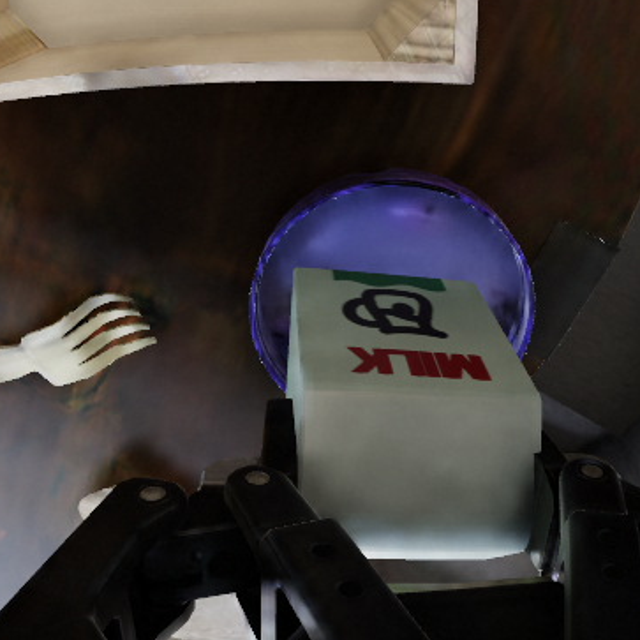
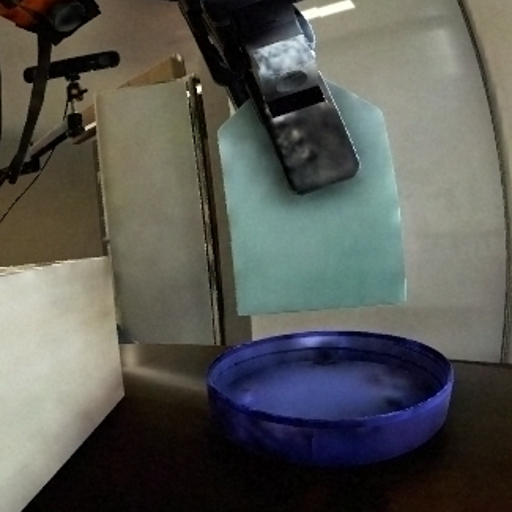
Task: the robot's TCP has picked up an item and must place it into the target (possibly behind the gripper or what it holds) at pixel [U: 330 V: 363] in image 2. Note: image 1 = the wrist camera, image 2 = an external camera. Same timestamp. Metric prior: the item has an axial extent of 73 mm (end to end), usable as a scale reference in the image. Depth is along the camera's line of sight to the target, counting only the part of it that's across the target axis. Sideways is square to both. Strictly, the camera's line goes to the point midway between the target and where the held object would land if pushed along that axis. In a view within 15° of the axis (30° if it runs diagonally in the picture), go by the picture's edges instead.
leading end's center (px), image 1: (376, 351)
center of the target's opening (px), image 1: (394, 320)
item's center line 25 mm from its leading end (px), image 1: (387, 402)
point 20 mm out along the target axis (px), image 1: (399, 355)
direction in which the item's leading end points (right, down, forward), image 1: [0.03, -0.54, 0.84]
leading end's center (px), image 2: (319, 300)
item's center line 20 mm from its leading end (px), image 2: (314, 241)
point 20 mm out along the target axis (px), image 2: (331, 311)
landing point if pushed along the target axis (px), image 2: (319, 371)
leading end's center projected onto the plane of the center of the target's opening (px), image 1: (372, 306)
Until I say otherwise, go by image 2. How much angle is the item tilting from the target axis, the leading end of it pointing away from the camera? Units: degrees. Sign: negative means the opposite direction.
-3.1
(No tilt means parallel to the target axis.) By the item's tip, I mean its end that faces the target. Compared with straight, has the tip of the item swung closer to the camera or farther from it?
closer
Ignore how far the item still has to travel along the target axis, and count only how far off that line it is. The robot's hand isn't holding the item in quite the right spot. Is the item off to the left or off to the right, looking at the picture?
It's off to the left.
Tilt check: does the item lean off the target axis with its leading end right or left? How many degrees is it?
2.5° right
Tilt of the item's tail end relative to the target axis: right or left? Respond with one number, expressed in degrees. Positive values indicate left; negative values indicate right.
2.5
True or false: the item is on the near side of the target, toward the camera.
True
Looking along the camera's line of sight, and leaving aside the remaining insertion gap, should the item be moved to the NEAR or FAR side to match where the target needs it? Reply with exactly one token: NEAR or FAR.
FAR
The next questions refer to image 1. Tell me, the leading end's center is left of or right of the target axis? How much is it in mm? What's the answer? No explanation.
7 mm left
